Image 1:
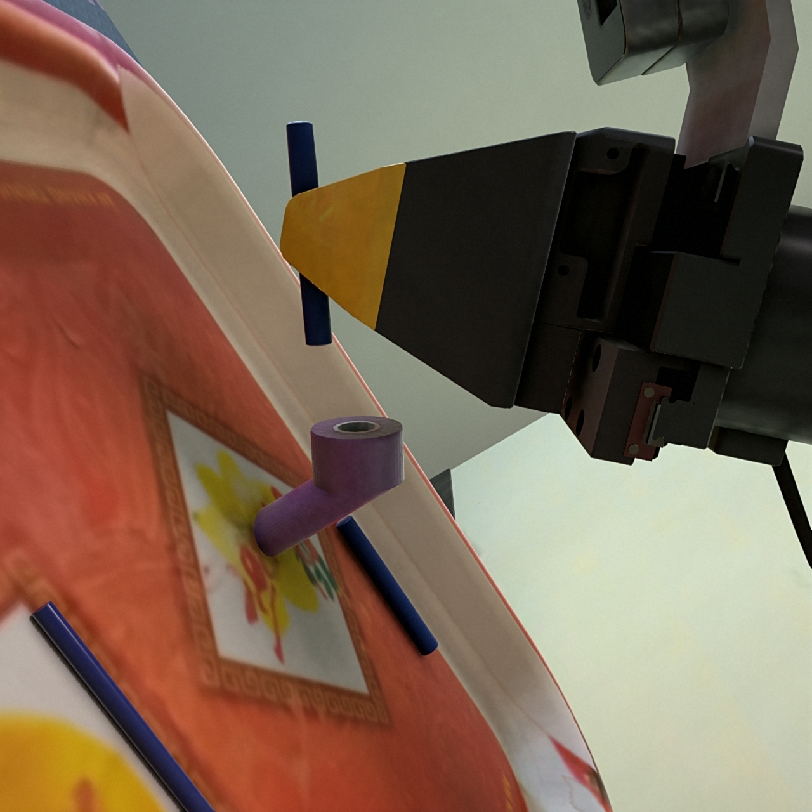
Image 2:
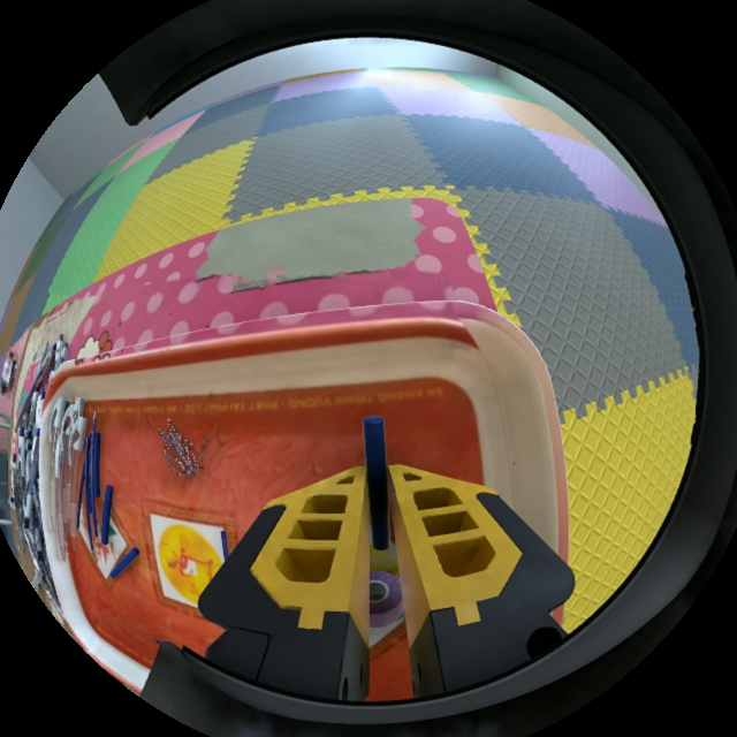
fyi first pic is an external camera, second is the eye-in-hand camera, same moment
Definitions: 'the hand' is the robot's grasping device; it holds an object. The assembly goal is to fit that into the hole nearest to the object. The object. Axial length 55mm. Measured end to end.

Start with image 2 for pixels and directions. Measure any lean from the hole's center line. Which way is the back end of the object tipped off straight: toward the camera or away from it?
The back end is tipped away from the camera.
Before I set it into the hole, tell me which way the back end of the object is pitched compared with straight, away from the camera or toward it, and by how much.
Away from the camera by 3°
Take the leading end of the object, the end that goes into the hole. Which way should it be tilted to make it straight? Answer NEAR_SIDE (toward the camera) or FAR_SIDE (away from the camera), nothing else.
FAR_SIDE
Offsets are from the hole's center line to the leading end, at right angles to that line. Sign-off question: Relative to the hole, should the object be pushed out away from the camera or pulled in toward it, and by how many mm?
In toward the camera, 9.2 mm
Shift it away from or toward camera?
Toward
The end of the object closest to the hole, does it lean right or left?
It leans left.
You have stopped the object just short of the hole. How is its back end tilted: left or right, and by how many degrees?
Right, 2°
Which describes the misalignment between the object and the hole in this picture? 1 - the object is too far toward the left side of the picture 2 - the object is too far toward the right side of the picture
2
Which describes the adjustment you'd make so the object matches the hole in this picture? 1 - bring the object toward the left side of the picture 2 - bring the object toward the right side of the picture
1
